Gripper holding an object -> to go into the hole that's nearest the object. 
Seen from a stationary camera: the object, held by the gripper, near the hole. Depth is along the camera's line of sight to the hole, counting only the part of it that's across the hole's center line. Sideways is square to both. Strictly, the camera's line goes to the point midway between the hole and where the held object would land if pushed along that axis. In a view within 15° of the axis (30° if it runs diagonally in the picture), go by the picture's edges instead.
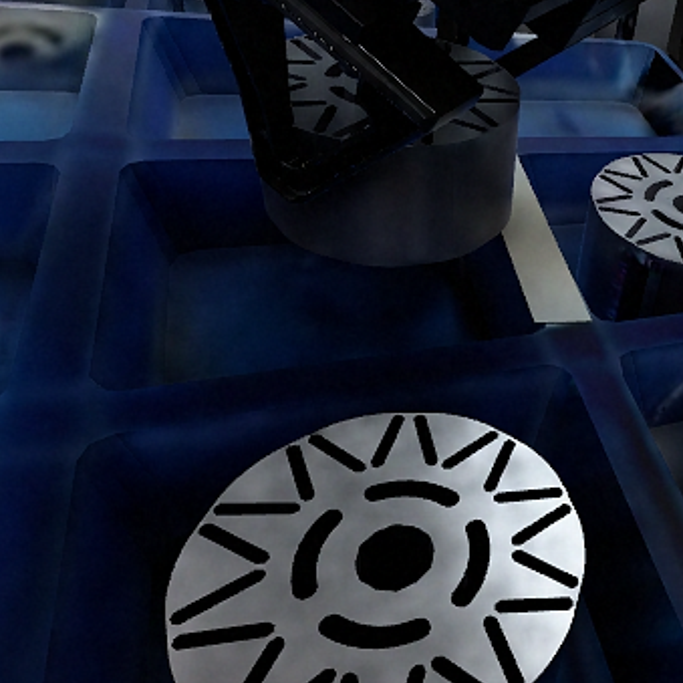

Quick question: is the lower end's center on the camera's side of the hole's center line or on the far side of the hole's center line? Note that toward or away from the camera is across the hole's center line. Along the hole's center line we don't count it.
far side
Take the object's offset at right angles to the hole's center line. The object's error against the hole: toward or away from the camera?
Away
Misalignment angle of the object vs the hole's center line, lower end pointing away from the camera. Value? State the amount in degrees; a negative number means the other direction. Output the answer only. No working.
0
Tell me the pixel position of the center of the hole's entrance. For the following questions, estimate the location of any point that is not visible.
[329, 244]
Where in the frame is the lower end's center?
[395, 195]
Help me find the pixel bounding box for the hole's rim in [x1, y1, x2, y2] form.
[84, 154, 548, 396]
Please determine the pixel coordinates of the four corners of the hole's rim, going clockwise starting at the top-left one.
[120, 160], [471, 154], [548, 332], [84, 396]
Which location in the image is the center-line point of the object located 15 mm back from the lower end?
[394, 156]
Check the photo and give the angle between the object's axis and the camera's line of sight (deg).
56°
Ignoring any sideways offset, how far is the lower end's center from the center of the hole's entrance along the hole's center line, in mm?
5 mm
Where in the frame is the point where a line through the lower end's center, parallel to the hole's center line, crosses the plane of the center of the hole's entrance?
[396, 207]
